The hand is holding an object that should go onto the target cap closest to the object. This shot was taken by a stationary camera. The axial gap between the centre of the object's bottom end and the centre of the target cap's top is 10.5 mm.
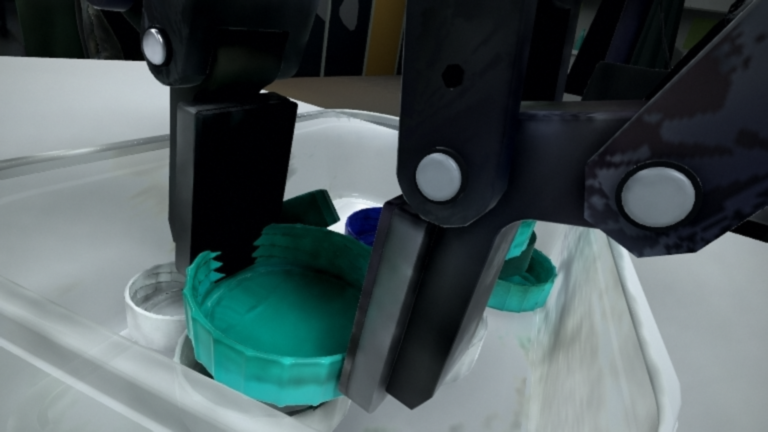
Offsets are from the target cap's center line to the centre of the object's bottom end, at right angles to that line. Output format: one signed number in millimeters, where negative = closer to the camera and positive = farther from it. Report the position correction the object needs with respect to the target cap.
6

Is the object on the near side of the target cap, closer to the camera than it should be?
Yes

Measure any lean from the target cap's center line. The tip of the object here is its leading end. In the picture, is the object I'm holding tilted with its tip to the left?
Yes

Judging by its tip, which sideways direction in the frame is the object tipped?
Left

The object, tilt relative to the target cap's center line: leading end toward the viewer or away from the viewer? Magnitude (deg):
away, 6 degrees

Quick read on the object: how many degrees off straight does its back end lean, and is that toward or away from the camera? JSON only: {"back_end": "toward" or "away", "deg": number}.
{"back_end": "toward", "deg": 6}

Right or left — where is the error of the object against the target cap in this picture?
Right

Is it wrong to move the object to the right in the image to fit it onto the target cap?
Yes
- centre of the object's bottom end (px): (294, 324)
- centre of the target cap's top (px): (273, 344)
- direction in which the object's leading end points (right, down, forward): [-0.22, 0.85, 0.47]
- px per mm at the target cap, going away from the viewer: 3.1
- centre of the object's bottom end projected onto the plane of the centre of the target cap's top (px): (290, 364)
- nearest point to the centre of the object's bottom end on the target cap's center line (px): (276, 306)
